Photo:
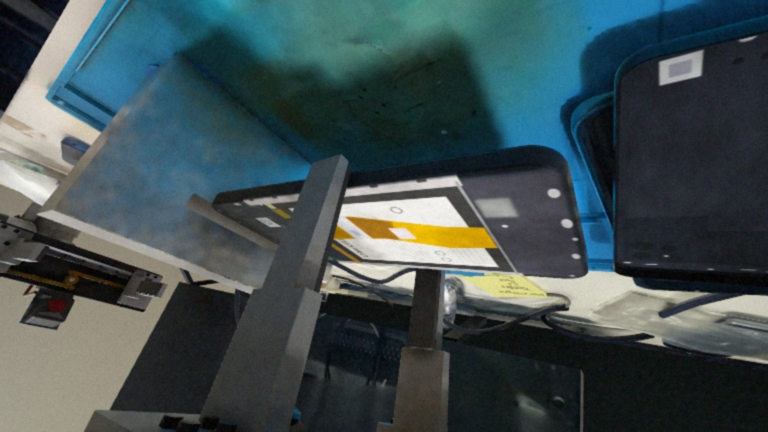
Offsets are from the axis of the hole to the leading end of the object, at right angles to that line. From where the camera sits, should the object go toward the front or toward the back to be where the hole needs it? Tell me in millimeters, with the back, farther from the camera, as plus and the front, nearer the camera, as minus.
-4.5 mm
